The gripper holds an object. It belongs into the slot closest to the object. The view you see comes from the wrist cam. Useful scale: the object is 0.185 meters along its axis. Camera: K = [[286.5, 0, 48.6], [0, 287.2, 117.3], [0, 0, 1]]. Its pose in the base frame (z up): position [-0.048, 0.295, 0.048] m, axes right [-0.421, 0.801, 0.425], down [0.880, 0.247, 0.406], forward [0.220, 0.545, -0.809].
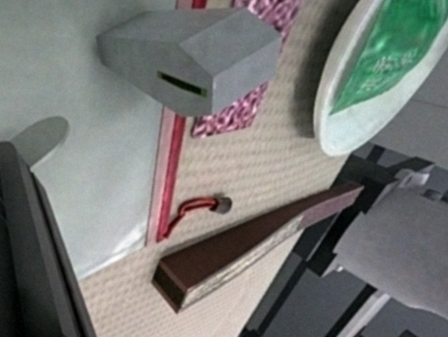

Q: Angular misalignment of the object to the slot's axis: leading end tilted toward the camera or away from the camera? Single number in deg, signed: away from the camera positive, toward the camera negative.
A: -3

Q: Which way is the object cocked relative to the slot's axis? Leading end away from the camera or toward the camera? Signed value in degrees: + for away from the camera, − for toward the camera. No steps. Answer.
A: -3

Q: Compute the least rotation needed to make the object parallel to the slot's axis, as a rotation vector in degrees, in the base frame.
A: [2, 2, -8]

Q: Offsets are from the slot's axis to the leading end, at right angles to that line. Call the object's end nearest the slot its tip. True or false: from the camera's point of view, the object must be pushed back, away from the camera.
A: True

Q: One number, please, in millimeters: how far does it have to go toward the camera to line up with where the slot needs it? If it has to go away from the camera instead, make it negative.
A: -5.2 mm

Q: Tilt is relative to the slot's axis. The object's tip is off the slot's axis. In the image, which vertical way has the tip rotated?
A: Up

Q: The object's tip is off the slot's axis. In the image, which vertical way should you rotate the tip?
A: Down

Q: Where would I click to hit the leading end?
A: [66, 120]

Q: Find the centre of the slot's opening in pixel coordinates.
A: [179, 84]

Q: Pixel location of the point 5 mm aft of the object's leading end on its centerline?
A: [49, 133]

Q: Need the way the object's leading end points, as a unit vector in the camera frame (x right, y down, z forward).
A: [0.79, -0.59, 0.17]

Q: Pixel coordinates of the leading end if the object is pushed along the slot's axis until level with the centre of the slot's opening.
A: [178, 57]
